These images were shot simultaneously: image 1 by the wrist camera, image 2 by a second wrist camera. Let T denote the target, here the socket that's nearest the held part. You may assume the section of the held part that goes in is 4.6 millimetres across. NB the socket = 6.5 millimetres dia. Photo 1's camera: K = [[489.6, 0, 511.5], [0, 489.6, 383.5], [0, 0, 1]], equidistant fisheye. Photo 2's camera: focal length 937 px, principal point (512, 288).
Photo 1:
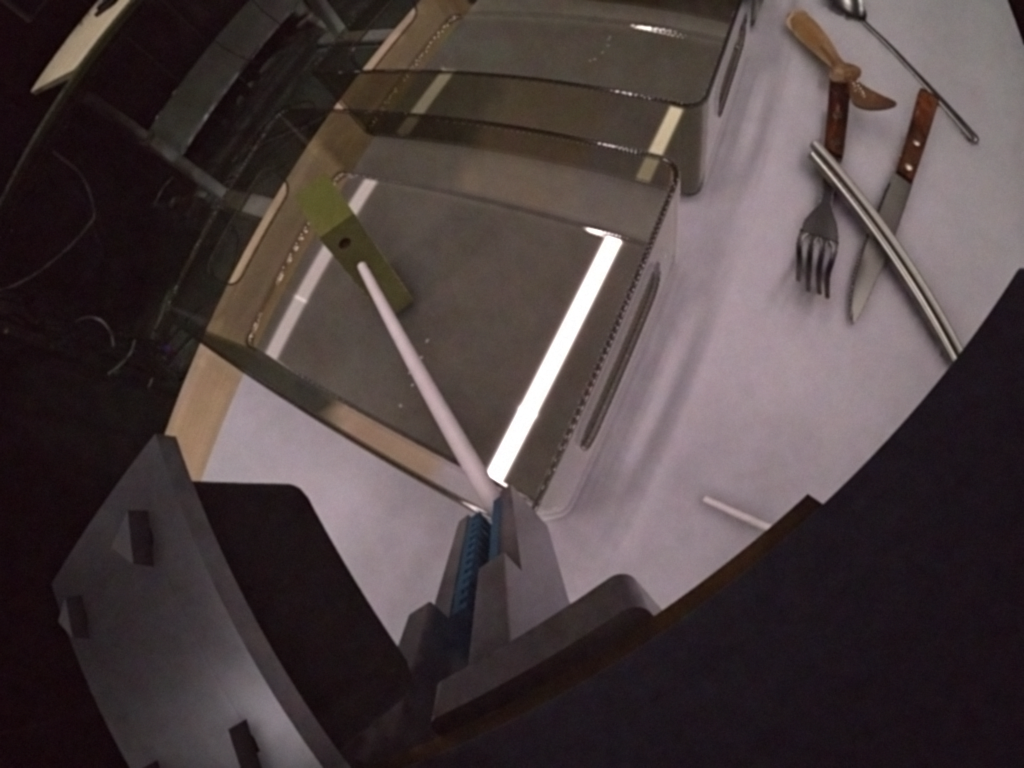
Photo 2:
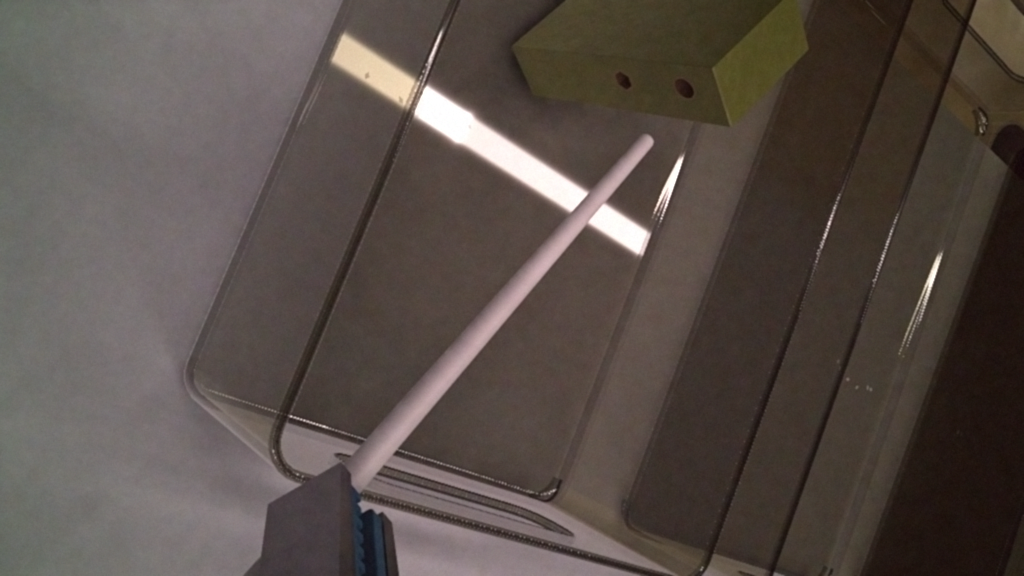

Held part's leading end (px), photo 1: (361, 265)
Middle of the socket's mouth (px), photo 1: (344, 243)
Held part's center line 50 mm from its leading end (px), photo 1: (400, 339)
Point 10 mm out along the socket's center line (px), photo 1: (352, 255)
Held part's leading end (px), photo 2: (648, 138)
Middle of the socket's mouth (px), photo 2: (684, 88)
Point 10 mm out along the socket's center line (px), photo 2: (662, 109)
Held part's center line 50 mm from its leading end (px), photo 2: (545, 256)
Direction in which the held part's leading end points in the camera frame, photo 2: [0.57, -0.65, 0.50]
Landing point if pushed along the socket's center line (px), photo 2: (694, 93)
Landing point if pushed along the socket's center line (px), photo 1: (343, 237)
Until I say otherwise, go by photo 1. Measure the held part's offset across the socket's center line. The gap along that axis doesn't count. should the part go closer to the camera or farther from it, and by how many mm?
farther from the camera, 3 mm
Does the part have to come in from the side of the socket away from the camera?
No
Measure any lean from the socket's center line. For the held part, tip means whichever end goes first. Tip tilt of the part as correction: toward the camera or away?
As correction, the tip should be tilted 9° toward the camera.
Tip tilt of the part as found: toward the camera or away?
As found, the tip is tilted 9° away from the camera.
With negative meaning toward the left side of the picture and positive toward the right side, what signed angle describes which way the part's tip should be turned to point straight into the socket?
-3°
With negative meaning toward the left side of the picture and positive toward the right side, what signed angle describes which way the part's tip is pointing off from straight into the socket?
+3°
